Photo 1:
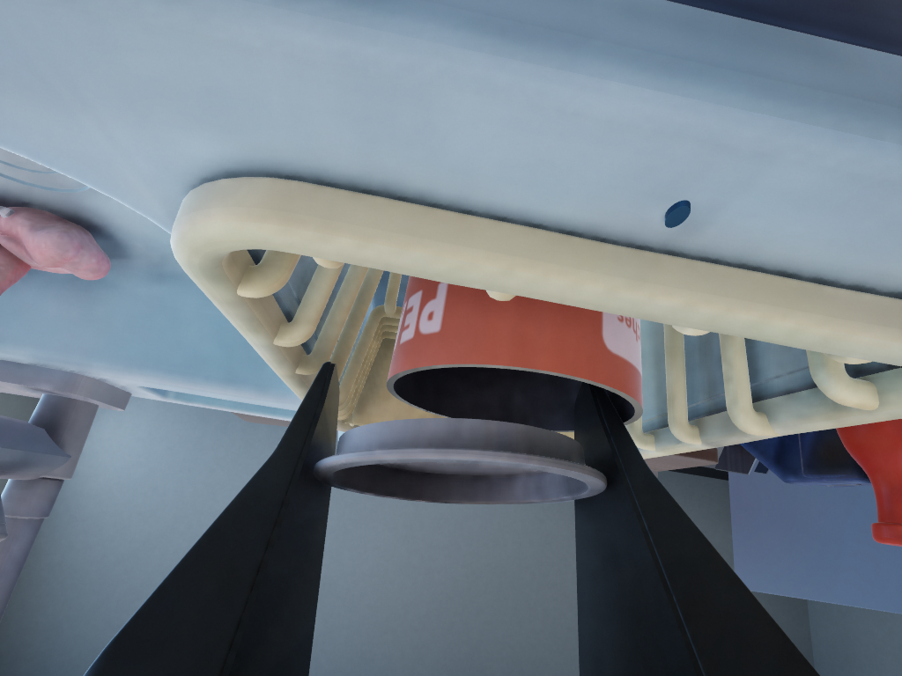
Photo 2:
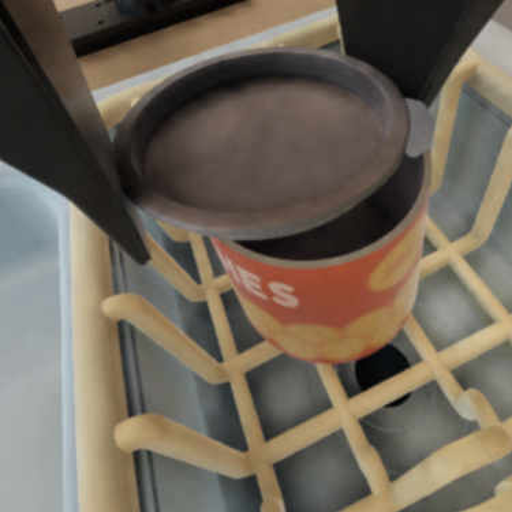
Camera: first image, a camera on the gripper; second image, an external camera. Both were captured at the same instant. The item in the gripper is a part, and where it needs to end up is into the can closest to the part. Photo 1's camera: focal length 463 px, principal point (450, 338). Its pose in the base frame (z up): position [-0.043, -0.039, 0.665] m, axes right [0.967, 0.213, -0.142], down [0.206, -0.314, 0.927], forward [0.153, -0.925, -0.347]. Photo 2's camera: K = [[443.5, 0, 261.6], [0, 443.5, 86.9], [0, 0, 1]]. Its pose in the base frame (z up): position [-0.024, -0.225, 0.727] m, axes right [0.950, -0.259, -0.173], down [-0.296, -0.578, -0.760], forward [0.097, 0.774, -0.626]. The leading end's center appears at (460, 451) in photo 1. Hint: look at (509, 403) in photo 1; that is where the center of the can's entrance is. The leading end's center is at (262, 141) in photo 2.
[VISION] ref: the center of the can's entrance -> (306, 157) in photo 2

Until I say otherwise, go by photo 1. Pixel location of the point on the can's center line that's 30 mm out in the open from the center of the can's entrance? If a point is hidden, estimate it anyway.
(496, 531)

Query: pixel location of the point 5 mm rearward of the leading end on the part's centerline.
(459, 472)

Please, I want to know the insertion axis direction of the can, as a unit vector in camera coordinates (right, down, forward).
[0.14, -0.93, 0.35]

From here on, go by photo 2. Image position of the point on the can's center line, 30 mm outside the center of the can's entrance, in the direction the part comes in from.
(291, 68)

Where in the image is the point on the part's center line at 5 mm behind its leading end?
(259, 124)

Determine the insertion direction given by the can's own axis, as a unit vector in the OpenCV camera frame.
[0.17, 0.76, 0.63]

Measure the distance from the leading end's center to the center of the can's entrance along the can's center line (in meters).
0.0133 m

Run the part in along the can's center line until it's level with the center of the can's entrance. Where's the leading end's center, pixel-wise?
(271, 176)

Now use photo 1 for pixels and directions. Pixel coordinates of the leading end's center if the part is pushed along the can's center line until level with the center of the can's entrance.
(467, 397)

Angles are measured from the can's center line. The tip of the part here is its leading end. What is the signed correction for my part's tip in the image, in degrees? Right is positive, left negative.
6°

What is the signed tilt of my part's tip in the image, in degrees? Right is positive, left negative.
-6°

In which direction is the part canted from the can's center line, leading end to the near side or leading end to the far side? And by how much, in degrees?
far side, 5°

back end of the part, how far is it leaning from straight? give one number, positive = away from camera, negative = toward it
-5°

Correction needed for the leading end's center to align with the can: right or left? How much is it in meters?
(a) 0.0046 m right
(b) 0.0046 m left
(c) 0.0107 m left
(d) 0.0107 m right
d

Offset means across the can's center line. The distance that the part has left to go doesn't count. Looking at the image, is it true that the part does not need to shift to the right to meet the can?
No
